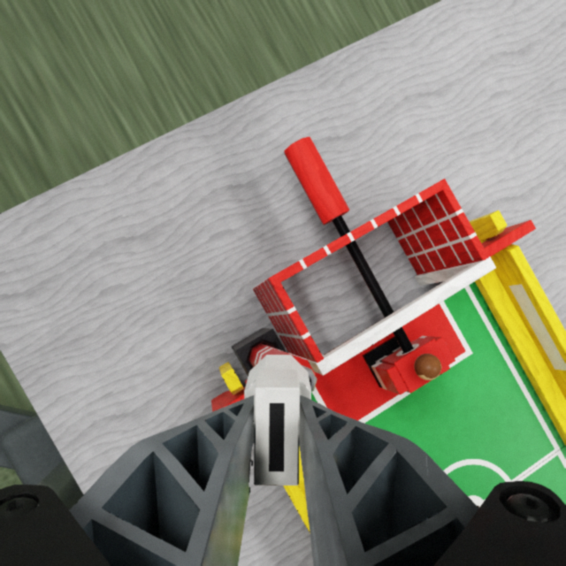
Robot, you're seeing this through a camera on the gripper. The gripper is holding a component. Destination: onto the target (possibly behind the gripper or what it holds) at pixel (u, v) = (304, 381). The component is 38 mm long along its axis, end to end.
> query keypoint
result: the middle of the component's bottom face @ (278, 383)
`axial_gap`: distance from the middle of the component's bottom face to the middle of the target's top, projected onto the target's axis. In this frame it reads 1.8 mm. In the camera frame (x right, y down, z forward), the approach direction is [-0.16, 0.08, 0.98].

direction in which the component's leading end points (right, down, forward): [0.00, -0.08, 1.00]
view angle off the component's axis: 16°
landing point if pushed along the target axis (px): (277, 382)
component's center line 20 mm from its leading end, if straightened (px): (291, 393)

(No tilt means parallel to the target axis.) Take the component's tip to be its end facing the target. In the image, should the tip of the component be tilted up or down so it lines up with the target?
down

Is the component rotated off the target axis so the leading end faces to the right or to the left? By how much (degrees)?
9° right

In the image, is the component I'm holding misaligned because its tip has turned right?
Yes
